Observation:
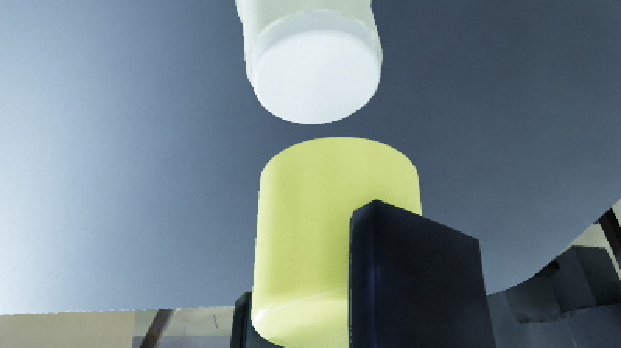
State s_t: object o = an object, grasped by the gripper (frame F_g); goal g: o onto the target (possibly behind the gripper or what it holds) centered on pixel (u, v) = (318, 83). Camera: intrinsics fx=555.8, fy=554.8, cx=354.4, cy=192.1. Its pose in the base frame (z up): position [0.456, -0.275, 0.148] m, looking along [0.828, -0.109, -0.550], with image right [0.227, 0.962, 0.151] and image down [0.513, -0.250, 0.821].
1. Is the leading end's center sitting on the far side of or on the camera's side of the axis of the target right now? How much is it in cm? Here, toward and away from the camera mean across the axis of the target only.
far side, 1.27 cm
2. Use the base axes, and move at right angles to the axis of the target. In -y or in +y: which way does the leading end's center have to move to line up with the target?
+y
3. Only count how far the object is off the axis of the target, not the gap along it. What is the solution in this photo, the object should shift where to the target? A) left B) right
A
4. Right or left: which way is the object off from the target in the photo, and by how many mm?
Right, 0.9 mm
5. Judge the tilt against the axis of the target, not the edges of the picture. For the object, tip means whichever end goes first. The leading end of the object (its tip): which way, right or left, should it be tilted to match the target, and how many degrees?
Left, 7.0°
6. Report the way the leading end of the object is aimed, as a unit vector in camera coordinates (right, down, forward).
[-0.03, -0.84, 0.54]
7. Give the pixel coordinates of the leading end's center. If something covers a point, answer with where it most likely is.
(339, 184)
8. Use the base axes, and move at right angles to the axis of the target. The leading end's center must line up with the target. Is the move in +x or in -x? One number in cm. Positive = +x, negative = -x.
-1.26
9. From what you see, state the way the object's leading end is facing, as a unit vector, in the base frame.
[0.01, 0.12, -0.99]
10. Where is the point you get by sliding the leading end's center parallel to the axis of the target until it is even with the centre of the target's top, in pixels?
(329, 125)
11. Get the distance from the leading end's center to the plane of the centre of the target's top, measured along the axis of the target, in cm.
1.57 cm
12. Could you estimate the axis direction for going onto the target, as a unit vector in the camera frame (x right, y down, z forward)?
[-0.15, -0.82, 0.55]
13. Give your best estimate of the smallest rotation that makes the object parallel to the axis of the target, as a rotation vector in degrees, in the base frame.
[-7, 1, 0]
